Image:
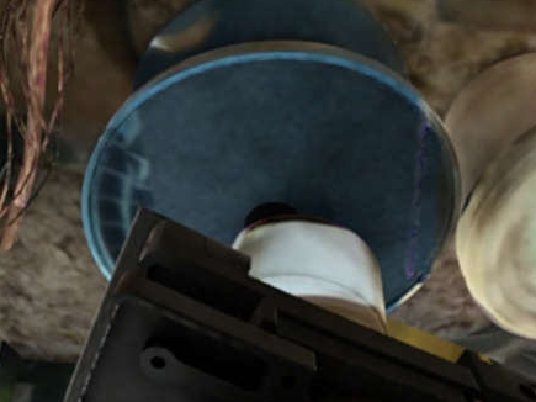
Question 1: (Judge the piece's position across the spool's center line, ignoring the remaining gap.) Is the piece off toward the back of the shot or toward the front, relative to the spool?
Toward the back
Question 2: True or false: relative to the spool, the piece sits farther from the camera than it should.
True
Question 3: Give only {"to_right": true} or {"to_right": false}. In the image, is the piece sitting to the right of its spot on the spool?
{"to_right": true}
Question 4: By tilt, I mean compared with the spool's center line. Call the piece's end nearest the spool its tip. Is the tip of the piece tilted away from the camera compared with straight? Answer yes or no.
yes
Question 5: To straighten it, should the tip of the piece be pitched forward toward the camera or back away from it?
The tip should be pitched forward toward the camera.
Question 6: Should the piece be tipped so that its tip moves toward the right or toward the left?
Its tip should move toward the left.
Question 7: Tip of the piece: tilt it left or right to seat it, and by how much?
Left by 13°
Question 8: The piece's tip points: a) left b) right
b
